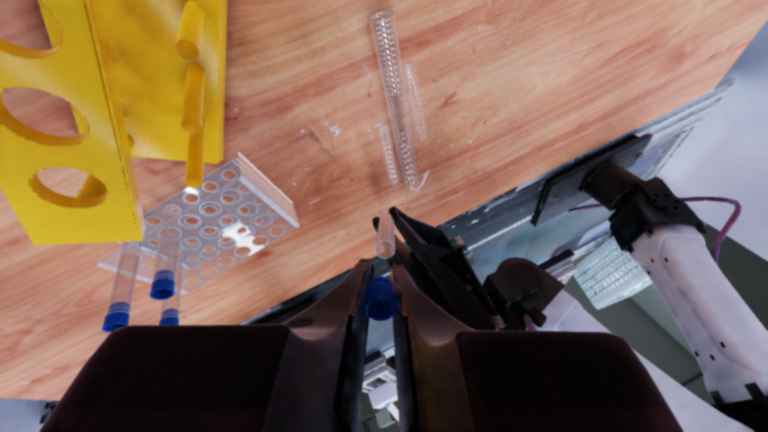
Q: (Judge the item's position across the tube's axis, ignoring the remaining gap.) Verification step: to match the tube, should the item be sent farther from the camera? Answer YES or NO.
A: NO

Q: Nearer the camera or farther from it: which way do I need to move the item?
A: Nearer the camera.

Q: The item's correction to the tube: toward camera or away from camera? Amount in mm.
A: Toward camera, 3.2 mm.

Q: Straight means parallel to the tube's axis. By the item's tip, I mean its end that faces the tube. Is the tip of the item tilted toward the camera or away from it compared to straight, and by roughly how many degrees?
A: Toward the camera, 10°
